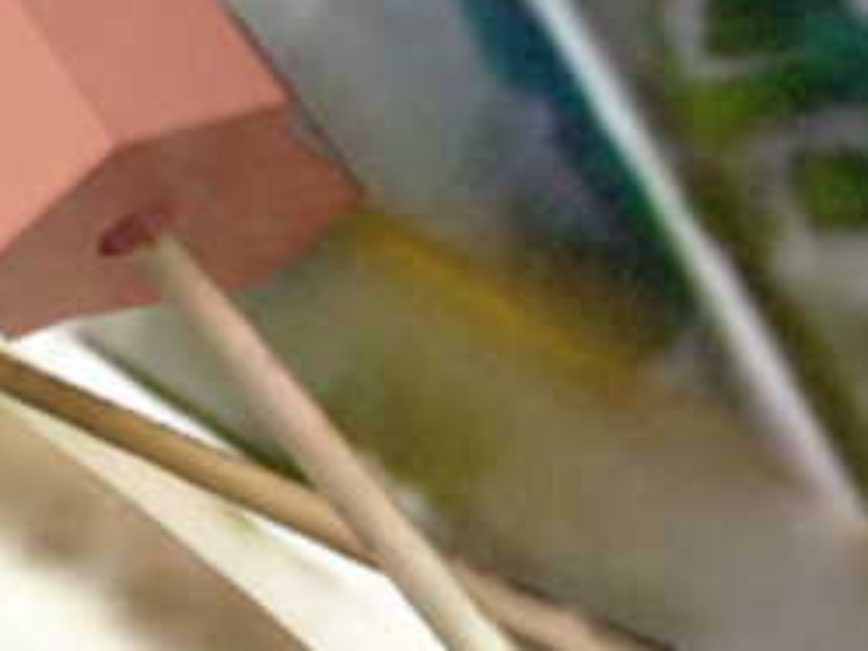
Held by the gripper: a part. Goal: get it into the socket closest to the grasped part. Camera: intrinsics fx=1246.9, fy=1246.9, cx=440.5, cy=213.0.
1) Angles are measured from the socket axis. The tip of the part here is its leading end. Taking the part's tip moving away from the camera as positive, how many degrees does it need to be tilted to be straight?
3°
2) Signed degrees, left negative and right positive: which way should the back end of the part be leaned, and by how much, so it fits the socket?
-6°
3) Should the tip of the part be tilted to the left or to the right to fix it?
The tip should be tilted to the right.
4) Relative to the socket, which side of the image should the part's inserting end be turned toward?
Right
